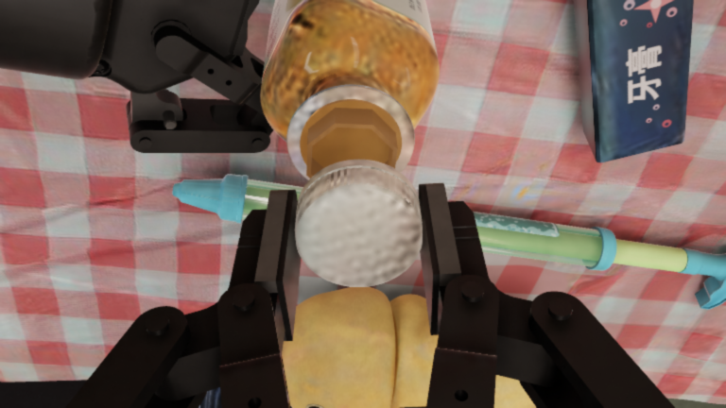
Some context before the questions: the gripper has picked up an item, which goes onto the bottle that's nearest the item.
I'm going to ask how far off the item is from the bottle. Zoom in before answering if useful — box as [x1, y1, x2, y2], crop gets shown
[250, 40, 500, 290]
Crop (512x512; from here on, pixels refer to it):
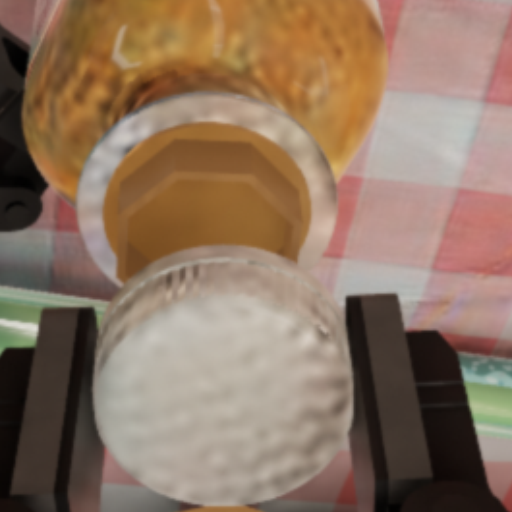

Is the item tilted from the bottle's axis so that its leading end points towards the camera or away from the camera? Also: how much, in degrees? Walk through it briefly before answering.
If it were straight, the item would be seen about 40° from end-on
It's seen about 35° from end-on
Its tail end leans 40 - 35 = 5° towards the camera, so its leading end points away from the camera
Final answer: 5° away

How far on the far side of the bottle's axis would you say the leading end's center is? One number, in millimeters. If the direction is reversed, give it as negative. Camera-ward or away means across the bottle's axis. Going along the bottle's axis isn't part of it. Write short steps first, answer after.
Leading end at (223, 353), bottle at (208, 251)
Gap along the axis ≈ 24.3 mm
Pushed straight on, it lands at (218, 253)
Its miss has a component of 2.8 px away from the camera
Scale that way ≈ 5.28 px/mm
Offset = 2.8 / 5.28 = 0.5 mm
Final answer: 0.5
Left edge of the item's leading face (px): (97, 356)
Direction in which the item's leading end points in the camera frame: [-0.01, -0.56, 0.83]
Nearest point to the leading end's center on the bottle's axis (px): (212, 350)
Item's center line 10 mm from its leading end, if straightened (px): (225, 400)
